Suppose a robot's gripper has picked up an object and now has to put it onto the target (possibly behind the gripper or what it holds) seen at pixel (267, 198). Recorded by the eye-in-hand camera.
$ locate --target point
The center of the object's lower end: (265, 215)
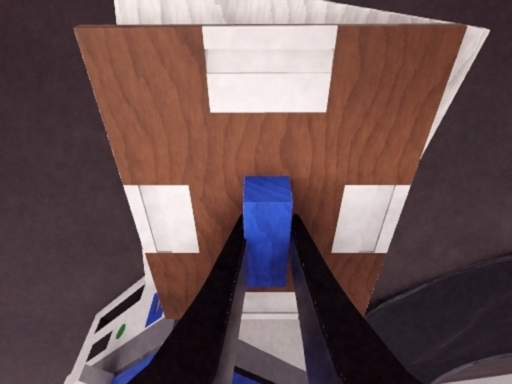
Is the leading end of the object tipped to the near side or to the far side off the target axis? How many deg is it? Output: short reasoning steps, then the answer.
Leading end at (265, 215)
10 mm back along its center line: (266, 232)
If it were straight, that would be at (266, 232)
The difference has a component of 0.3 px to the near side
At about 1.85 px/mm, that's 0.3 / 1.85 = 0.2 mm
Its back end leans asin(0.2 / 10) = 1° that way, so its leading end points to the far side
So: 1° to the far side
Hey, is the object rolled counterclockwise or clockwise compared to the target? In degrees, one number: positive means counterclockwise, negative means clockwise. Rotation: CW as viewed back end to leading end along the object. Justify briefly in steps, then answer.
Across its leading end, its midline runs from (137, 215) to (394, 215)
Matched to the target, that would run from (134, 200) to (388, 229)
So it's rolled about 8° counterclockwise
So: 8
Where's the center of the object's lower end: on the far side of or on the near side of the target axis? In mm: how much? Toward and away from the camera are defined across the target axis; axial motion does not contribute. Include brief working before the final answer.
Leading end at (265, 215), target at (267, 198)
Gap along the axis ≈ 3.0 mm
Pushed straight on, it lands at (265, 210)
Its miss has a component of 11.5 px to the far side
Scale that way ≈ 1.86 px/mm
Offset = 11.5 / 1.86 = 6.2 mm
So: 6.2 mm to the far side
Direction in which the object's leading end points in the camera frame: [0.00, -0.60, 0.80]
